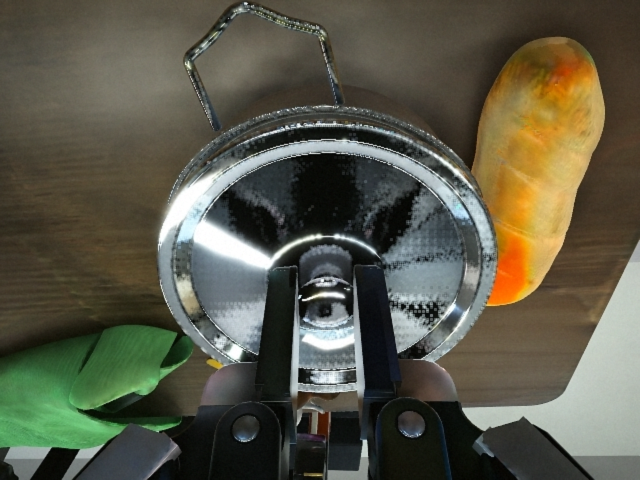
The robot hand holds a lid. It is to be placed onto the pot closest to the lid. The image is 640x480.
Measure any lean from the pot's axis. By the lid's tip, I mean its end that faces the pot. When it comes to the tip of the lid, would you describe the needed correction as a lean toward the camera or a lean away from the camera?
Toward
